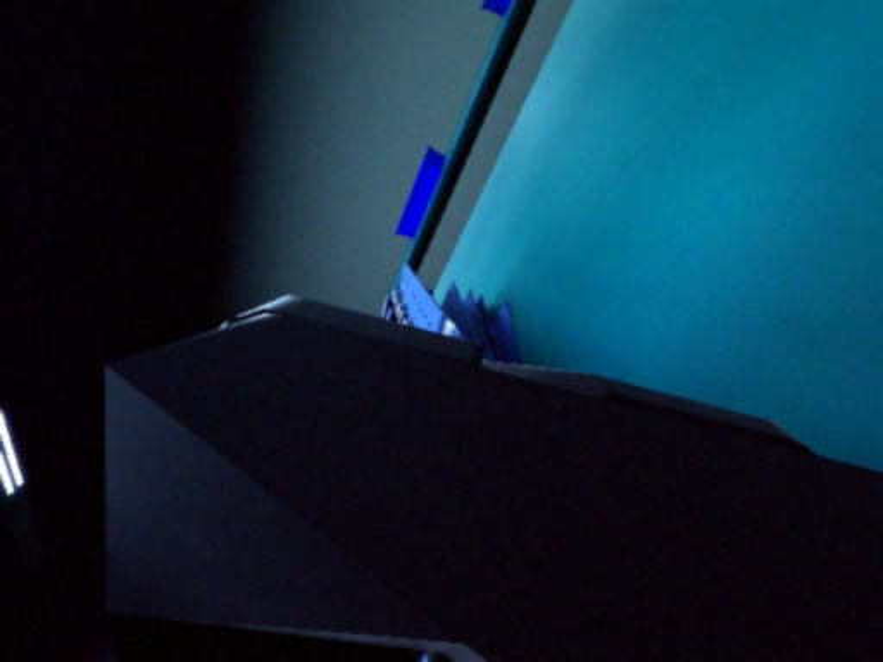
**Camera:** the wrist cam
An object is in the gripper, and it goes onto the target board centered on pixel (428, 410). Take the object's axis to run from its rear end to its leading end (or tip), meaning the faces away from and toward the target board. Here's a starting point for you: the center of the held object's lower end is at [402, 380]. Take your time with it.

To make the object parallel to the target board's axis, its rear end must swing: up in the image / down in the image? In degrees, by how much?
10° up

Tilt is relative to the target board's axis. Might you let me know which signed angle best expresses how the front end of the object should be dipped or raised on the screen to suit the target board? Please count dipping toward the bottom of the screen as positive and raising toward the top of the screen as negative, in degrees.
+10°

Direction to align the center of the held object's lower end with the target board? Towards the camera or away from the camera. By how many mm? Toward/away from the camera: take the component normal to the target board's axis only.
Unclear from this view: probably between 12.0 mm towards and 4.0 mm away. I'd look again from closer, or from another side.

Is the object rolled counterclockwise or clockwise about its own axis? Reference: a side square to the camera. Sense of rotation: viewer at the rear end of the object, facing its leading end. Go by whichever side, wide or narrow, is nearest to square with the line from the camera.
Clockwise

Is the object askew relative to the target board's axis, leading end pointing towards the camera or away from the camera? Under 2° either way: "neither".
neither

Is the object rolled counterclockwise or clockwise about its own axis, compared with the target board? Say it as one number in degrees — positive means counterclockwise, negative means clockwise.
5

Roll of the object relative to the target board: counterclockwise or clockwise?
Counterclockwise
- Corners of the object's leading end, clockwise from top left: [406, 262], [474, 351], [393, 636], [378, 390]
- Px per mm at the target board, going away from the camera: 0.4
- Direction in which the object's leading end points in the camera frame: [0.95, 0.18, 0.24]
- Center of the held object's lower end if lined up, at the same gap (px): [397, 399]
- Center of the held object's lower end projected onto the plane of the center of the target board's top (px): [433, 391]
